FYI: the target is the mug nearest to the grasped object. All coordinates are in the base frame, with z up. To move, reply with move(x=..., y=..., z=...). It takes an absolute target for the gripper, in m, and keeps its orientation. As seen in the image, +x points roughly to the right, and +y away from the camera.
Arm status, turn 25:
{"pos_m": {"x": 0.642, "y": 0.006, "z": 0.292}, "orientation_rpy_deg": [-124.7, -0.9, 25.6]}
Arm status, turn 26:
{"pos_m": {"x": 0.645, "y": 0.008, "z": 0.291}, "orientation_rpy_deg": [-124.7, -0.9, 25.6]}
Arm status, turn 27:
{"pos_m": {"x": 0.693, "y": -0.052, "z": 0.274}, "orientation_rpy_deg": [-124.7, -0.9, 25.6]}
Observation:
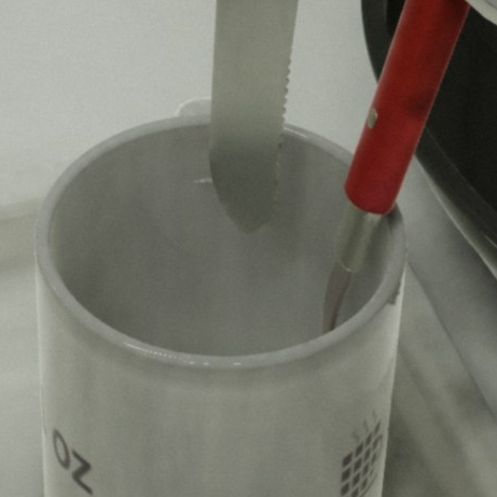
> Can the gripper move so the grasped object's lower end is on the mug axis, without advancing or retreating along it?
move(x=0.687, y=-0.049, z=0.274)
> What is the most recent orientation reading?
[-124.7, -0.9, 25.6]
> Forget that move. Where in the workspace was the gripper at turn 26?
{"x": 0.645, "y": 0.008, "z": 0.291}
